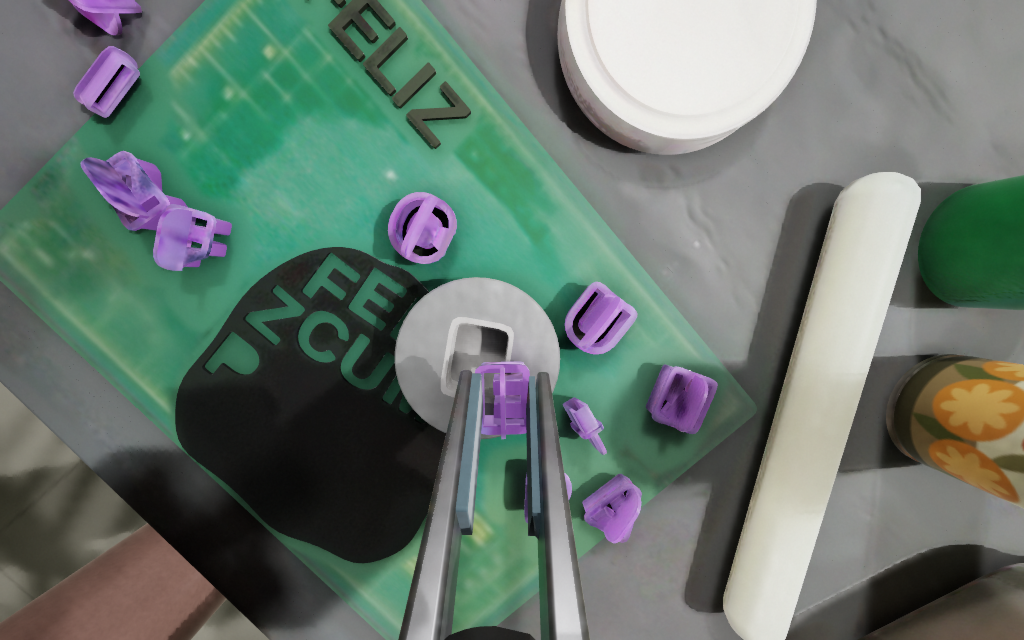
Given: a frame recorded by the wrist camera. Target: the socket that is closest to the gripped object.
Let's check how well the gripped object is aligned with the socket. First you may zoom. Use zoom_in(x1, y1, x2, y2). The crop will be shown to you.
zoom_in(380, 290, 570, 480)
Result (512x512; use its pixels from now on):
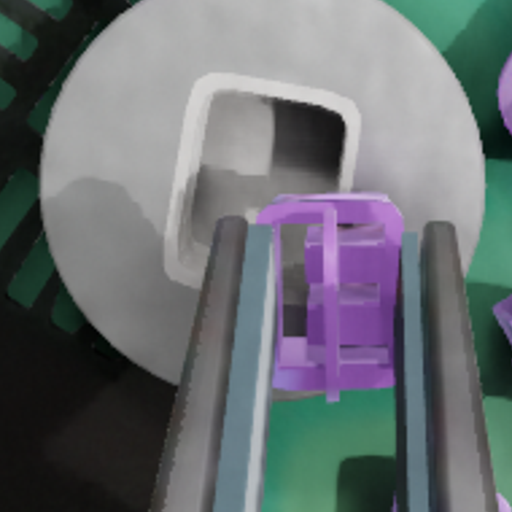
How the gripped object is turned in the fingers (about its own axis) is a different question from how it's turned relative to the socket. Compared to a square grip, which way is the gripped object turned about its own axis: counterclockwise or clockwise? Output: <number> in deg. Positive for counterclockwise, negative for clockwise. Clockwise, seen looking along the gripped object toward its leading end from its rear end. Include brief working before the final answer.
Across its leading end, its midline runs from [273, 271] to [394, 268]
Square in the fingers, that would run from [273, 268] to [393, 271]
So it's rolled about 3° counterclockwise
Final answer: 3
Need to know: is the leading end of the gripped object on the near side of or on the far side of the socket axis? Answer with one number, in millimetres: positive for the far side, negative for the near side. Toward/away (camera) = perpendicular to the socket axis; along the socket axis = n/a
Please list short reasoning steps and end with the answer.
Leading end at [333, 270], socket at [263, 191]
Gap along the axis ≈ 3.8 mm
Pushed straight in, it lands at [333, 262]
Its miss has a component of 60.7 px to the far side
Scale that way ≈ 6.29 px/mm
Offset = 60.7 / 6.29 = 9.7 mm
Final answer: 9.7
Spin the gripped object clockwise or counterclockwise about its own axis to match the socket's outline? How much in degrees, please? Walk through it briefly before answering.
Across its leading end, its midline runs from [273, 271] to [394, 268]
Matched to the socket, that would run from [274, 259] to [392, 280]
So it's rolled about 11° counterclockwise
Final answer: clockwise, 11°
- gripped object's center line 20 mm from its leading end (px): [331, 320]
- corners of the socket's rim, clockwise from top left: [202, 83], [355, 111], [321, 295], [171, 269]
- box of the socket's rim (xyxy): [171, 83, 355, 295]
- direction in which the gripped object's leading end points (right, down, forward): [-0.01, -0.13, 0.99]
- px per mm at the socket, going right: 6.5
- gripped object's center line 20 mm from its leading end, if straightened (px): [333, 318]
